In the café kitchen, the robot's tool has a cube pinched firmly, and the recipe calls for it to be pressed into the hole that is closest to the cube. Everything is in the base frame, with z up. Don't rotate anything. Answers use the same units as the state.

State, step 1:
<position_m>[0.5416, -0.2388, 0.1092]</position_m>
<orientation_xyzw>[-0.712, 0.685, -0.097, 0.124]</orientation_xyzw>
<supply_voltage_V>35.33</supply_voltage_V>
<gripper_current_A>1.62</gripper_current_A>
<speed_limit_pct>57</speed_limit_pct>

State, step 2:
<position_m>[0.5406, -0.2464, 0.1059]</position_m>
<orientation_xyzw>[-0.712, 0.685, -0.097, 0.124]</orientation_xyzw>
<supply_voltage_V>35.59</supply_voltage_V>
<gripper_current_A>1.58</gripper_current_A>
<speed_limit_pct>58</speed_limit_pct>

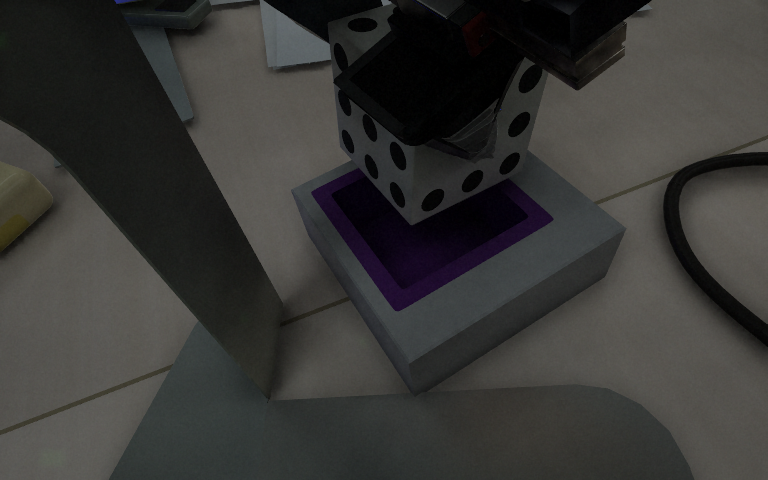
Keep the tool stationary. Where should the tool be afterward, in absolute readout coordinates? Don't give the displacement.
[0.5406, -0.2464, 0.1059]

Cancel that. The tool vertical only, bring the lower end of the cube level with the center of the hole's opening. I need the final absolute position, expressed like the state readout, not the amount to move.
[0.5406, -0.2464, 0.0979]

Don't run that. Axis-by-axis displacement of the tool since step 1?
[-0.0010, -0.0076, -0.0033]
